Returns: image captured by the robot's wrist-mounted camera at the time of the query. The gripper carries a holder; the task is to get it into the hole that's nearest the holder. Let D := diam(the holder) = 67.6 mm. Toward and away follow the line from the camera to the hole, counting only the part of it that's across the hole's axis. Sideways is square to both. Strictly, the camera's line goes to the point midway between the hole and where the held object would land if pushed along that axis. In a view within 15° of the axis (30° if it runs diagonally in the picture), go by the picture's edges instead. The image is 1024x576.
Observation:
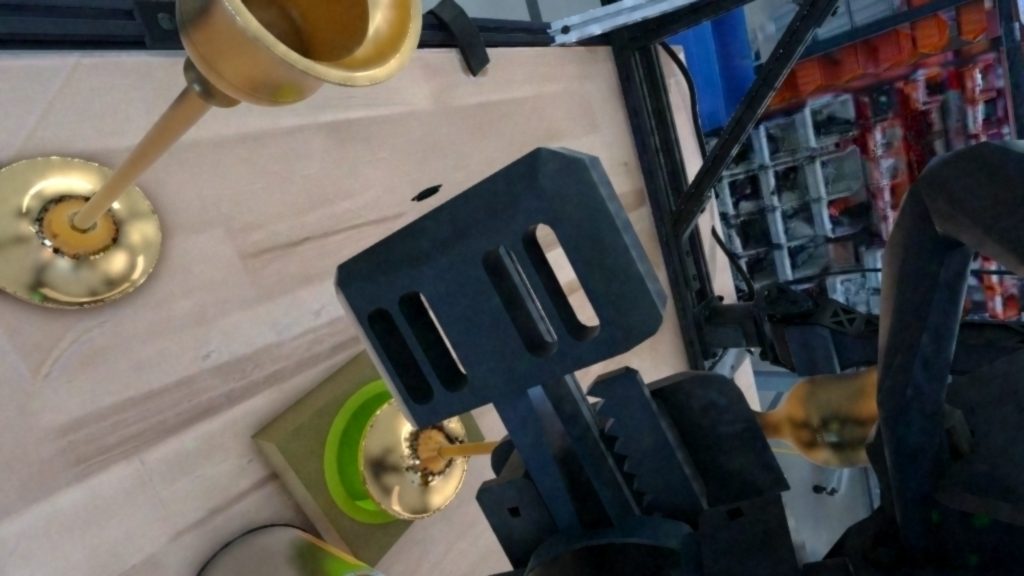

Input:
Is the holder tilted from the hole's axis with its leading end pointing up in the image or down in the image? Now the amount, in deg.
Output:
down, 8°
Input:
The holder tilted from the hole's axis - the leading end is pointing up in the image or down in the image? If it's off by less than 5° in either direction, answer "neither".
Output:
down
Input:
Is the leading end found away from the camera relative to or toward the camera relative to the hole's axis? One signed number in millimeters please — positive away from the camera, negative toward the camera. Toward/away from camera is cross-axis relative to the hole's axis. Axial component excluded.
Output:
1.5
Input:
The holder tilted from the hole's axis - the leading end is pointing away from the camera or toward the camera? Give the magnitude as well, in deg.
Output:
away, 9°
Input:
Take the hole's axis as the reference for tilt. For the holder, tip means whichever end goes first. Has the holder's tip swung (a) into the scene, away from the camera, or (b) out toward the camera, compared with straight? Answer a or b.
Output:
a
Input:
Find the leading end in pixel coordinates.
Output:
(415, 453)
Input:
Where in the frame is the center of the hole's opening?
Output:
(390, 448)
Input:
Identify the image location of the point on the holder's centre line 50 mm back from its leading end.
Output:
(465, 449)
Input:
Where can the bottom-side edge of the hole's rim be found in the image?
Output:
(373, 510)
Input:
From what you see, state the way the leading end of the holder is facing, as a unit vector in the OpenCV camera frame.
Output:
[-0.63, 0.27, 0.73]
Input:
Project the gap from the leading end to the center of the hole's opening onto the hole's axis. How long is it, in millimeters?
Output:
22.3 mm
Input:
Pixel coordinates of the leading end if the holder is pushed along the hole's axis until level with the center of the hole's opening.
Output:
(392, 448)
